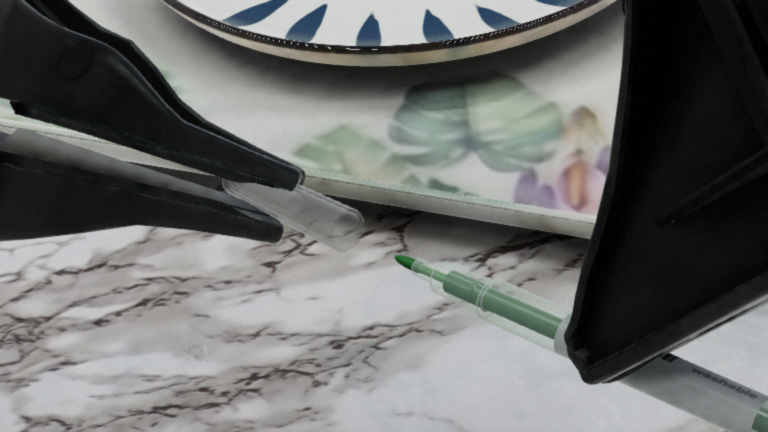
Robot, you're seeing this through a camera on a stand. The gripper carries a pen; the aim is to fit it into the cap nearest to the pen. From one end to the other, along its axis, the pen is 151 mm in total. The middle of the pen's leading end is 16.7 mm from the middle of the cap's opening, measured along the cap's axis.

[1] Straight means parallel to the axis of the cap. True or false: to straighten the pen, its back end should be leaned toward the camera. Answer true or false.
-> true
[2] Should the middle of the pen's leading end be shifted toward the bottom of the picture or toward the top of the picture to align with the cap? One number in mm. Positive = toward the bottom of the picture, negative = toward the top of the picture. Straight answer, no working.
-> 0
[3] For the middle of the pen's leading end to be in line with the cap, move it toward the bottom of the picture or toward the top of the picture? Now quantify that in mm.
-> 0 mm
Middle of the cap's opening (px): (347, 230)
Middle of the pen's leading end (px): (394, 256)
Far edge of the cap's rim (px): (358, 236)
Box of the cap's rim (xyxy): [333, 213, 361, 248]
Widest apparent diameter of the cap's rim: 37 px
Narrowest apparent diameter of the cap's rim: 25 px
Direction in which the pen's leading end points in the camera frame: [-0.76, -0.33, 0.56]
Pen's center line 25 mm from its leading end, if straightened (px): (471, 294)
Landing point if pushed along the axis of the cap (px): (345, 232)
